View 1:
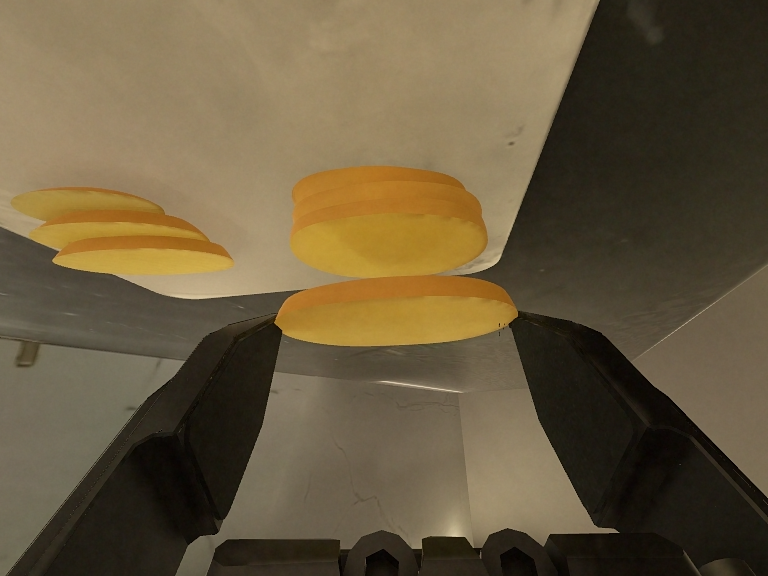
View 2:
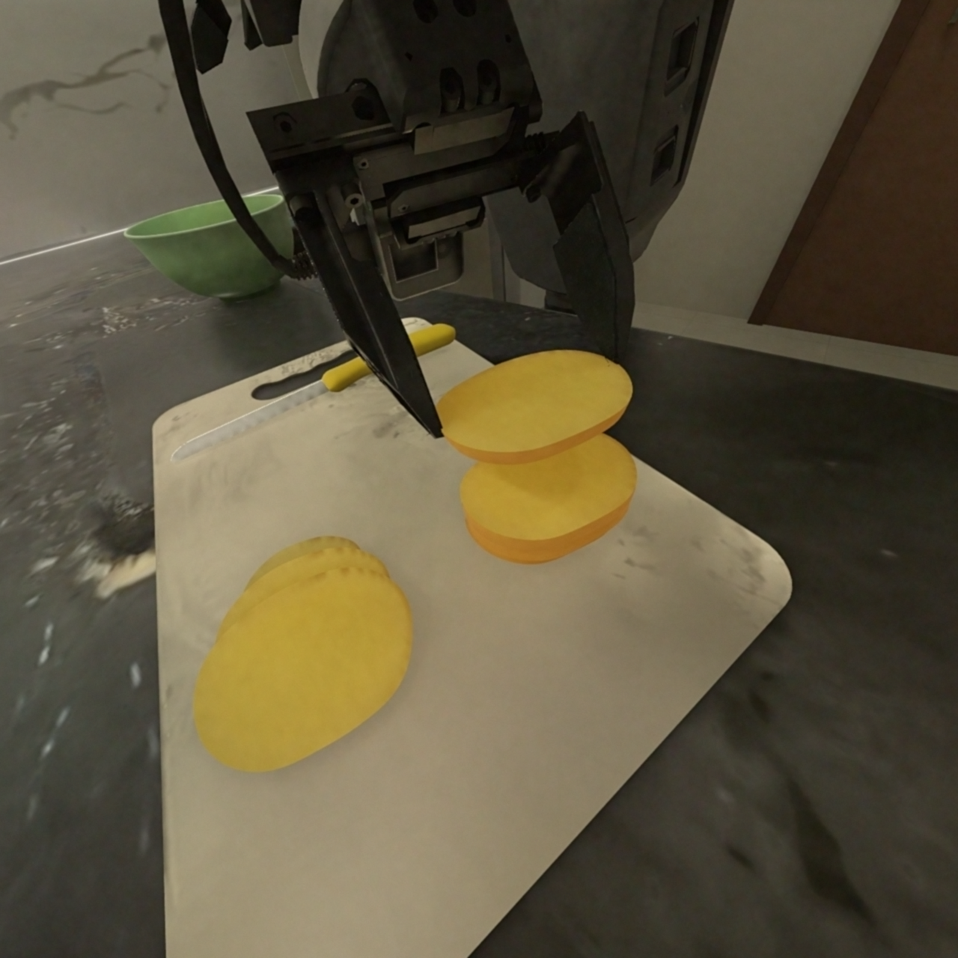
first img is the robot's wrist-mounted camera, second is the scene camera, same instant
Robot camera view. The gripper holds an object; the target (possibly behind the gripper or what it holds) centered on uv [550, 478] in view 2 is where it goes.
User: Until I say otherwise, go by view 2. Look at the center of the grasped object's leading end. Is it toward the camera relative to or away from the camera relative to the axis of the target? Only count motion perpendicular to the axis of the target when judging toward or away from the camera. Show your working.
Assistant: View 2: leading end at [533, 407], target at [550, 478]
View 1: leading end at [395, 308], target at [390, 252]
Let g be the gap along the axis, d the offset away from view 2's camera, and s the offset to the right in view 2
s ≈ -7.5 mm
In view 2 it looks 25.4 mm out along the axis: 0.66 g + 0.75 d + 0.03 s = 25.4
In view 1 it looks 17.6 mm out along the axis: 0.9 g - 0.35 d + 0.26 s = 17.6
Solving: g = 26.1 mm, d = 11.2 mm
Answer: Away

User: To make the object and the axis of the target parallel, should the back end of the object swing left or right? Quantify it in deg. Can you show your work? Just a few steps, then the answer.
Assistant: Leading end at [533, 407]
10 mm back along its center line: [533, 384]
If it were straight, that would be at [533, 384]
The difference has a component of 0.5 px left
At about 2.92 px/mm, that's 0.5 / 2.92 = 0.2 mm
Its back end leans asin(0.2 / 10) = 1° that way, so its leading end points right
Answer: 1 degree right

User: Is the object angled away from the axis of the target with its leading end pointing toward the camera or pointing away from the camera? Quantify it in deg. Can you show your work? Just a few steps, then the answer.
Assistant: If it were straight, the object would be seen about 52° from end-on
It's seen about 54° from end-on
Its back end leans 54 - 52 = 2° away from the camera, so its leading end points toward the camera
Answer: 2 degrees toward

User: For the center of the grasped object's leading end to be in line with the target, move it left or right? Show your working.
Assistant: Leading end at [533, 407], target at [550, 478]
Gap along the axis ≈ 26.2 mm
Pushed straight on, it lands at [532, 457]
Its miss has a component of 18.4 px left
Scale that way ≈ 2.47 px/mm
Offset = 18.4 / 2.47 = 7.4 mm
Answer: Right

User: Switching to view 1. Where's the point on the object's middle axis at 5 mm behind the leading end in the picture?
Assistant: [396, 324]

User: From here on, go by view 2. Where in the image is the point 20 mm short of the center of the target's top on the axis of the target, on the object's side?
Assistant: [552, 441]

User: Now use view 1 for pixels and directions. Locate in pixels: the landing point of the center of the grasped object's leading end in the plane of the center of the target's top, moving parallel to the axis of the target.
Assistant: [391, 235]
